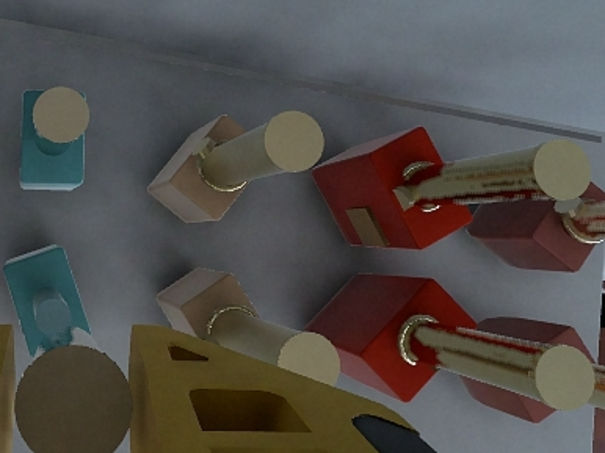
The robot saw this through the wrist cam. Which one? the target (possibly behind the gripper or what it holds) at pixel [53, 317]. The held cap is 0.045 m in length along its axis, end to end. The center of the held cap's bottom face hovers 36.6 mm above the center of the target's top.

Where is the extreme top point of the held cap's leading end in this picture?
[68, 325]
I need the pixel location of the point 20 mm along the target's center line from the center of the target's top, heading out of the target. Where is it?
[57, 328]
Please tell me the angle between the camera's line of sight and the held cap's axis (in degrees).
7
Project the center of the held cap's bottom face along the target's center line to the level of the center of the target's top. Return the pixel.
[57, 330]
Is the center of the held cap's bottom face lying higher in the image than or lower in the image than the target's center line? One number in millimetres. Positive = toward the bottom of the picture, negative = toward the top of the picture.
3.3
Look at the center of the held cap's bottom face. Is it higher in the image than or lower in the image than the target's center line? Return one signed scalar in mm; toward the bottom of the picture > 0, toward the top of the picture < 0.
3.3
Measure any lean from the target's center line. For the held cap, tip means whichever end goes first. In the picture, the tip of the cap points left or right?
right
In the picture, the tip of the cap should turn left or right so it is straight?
left
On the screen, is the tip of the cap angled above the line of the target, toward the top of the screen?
No
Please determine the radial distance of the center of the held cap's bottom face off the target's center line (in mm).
3.4
